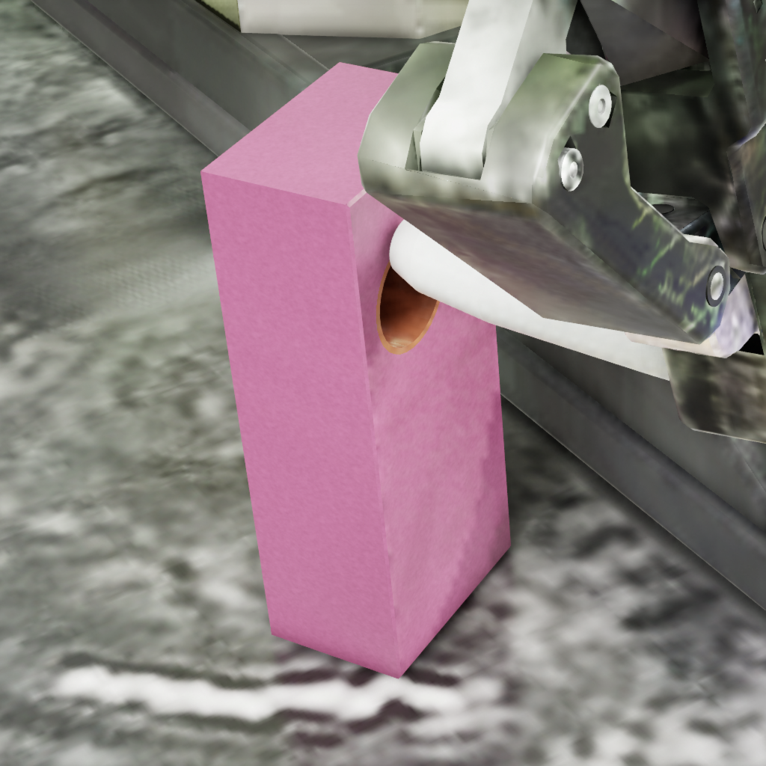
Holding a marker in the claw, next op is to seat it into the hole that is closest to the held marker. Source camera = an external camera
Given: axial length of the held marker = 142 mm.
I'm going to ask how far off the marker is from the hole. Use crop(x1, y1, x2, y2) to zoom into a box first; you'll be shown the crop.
crop(240, 60, 590, 410)
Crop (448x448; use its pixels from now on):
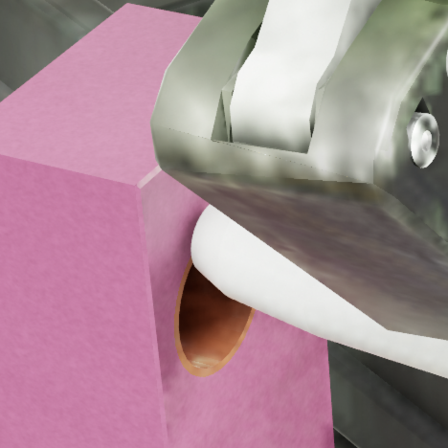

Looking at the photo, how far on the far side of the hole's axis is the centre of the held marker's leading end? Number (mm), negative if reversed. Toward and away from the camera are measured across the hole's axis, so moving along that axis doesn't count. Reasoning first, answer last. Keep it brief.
Leading end at (208,234), hole at (219,296)
Gap along the axis ≈ 1.0 mm
Pushed straight in, it lands at (202,233)
Its miss has a component of 31.3 px towards the camera
Scale that way ≈ 3.38 px/mm
Offset = 31.3 / 3.38 = 9.3 mm
=> -9.3

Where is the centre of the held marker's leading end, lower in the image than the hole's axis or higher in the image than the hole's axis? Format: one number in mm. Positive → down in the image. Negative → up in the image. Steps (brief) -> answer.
Leading end at (208,234), hole at (219,296)
Gap along the axis ≈ 1.0 mm
Pushed straight in, it lands at (202,233)
Its miss has a component of 57.9 px up in the image
Scale that way ≈ 7.1 px/mm
Offset = 57.9 / 7.1 = 8.2 mm
=> -8.2

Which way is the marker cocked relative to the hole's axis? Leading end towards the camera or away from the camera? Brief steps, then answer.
Leading end at (208,234)
10 mm back along its center line: (270,252)
If it were straight, that would be at (270,249)
The difference has a component of 1.0 px away from the camera
At about 3.33 px/mm, that's 1.0 / 3.33 = 0.3 mm
Its tail end leans asin(0.3 / 10) = 2° that way, so its leading end points towards the camera
=> Towards

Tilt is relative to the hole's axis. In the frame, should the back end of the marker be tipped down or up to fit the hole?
up

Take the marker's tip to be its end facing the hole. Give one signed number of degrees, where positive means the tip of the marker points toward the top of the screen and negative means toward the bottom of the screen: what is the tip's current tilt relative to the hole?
2

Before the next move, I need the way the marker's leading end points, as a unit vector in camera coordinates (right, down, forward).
[-0.85, -0.27, 0.44]

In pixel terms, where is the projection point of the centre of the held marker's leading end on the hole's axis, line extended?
(225,298)
